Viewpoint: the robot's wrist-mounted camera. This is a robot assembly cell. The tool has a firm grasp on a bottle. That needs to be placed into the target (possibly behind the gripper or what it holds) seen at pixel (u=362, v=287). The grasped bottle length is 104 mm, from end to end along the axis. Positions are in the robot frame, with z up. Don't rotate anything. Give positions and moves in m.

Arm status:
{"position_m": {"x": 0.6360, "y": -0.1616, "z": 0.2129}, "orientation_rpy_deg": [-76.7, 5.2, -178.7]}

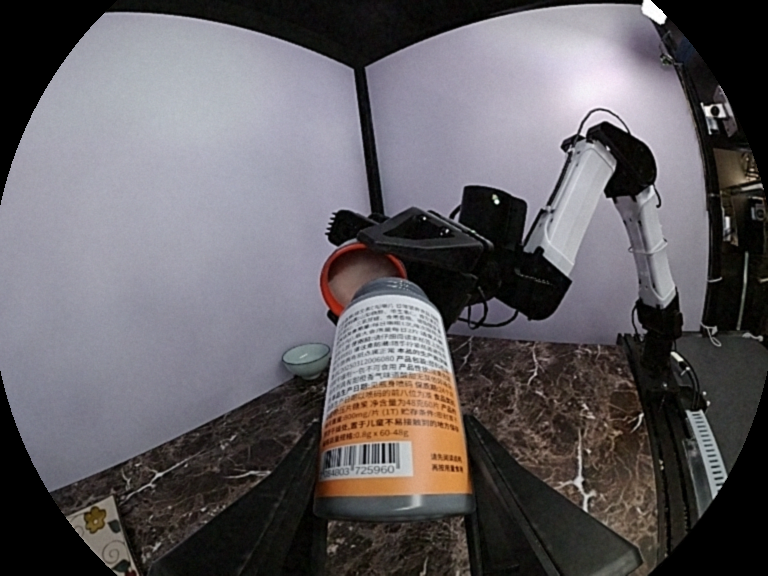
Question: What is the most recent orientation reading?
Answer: [-76.7, 5.2, -178.7]
